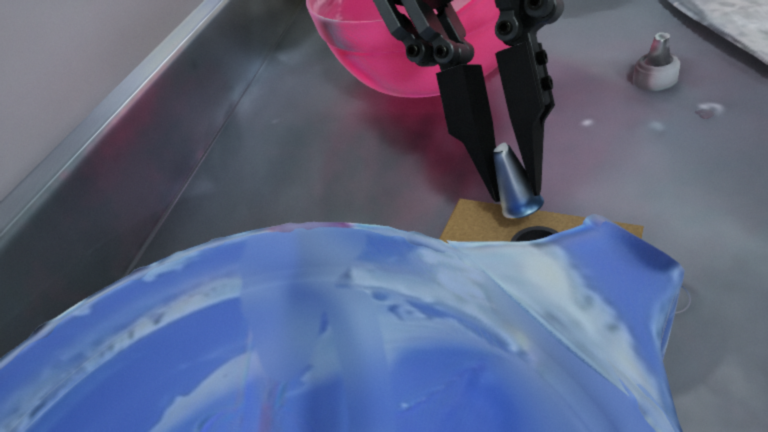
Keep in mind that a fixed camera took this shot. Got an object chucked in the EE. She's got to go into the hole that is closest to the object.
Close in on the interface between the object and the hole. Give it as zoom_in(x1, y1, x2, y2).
zoom_in(400, 90, 600, 290)
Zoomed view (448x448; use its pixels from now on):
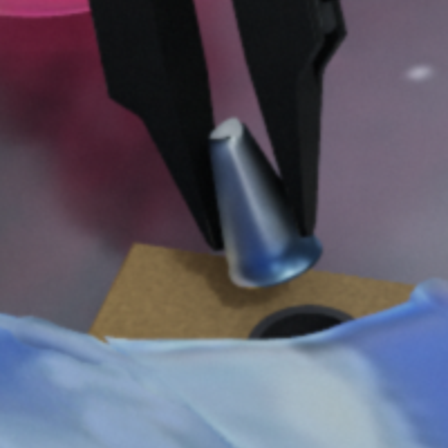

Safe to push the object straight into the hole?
Not yet. Tilt the object's top 14° right and 16° closer to the camera, pivoting on its lower end. Move the object 0.0050 m right and 0.0123 m closer to the camera. Then guide it straight in.

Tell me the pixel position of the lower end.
(275, 261)

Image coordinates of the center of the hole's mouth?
(308, 350)

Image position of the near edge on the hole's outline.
(311, 390)

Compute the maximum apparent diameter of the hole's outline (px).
106 px

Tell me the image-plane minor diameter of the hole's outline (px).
77 px

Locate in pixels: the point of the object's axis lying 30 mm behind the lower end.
(224, 125)

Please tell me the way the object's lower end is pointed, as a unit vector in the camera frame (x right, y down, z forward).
[0.42, 0.82, 0.38]

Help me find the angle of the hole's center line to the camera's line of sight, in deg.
40°

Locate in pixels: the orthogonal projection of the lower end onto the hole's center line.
(306, 307)

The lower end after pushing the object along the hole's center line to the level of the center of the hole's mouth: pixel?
(278, 304)
